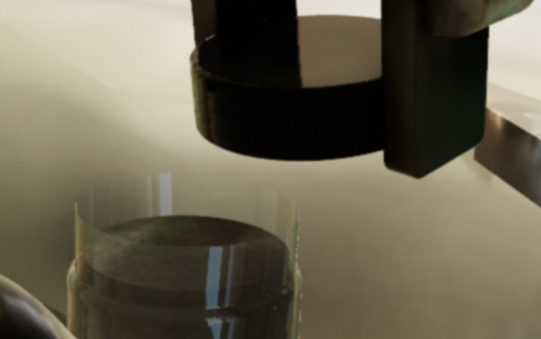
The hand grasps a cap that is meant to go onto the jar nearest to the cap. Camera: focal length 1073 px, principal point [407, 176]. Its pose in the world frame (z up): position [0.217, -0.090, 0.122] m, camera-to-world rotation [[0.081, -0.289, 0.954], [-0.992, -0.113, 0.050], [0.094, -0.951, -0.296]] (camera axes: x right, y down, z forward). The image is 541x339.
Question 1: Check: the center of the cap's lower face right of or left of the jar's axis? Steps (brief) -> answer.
Bottom at [316, 114], jar at [188, 249]
Gap along the axis ≈ 23.9 mm
Pushed straight on, it lands at [307, 232]
Its miss has a component of 118.4 px right
Scale that way ≈ 5.38 px/mm
Offset = 118.4 / 5.38 = 22.0 mm
=> Right
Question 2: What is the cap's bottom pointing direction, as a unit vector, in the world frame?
[0.14, -0.10, -0.99]
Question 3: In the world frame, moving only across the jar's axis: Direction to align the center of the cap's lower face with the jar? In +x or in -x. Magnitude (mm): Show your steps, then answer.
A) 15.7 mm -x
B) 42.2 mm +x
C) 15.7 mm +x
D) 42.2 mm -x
Move right ≈ -22.0 mm, along [0.20, -0.98, 0.00]
Move away from the camera ≈ -11.5 mm, along [0.98, 0.20, 0.00]
x: -22.0 × 0.2 + -11.5 × 0.98 = -15.7 mm
=> A
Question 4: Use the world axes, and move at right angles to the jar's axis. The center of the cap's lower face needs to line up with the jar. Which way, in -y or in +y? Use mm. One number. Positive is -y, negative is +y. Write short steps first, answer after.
Move right ≈ -22.0 mm, along [0.20, -0.98, 0.00]
Move away from the camera ≈ -11.5 mm, along [0.98, 0.20, 0.00]
y: -22.0 × -0.98 + -11.5 × 0.2 = 19.3 mm
=> -19.3
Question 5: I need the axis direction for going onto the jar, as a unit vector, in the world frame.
[0.00, 0.00, -1.00]
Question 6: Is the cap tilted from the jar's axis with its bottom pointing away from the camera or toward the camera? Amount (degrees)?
Away, 7 deg
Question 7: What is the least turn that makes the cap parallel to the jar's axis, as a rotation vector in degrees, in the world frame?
[6, 8, 0]
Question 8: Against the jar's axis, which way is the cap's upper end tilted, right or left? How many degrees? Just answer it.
Left, 7 deg
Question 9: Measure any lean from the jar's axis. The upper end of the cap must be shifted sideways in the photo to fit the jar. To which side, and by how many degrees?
Right, 7°
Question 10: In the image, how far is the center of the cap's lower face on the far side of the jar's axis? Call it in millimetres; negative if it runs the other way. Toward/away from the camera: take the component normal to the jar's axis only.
11.5
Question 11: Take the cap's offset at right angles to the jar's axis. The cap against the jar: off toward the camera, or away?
away
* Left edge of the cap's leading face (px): [196, 120]
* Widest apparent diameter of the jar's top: 204 px
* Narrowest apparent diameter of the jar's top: 75 px
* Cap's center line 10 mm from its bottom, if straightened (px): [319, 61]
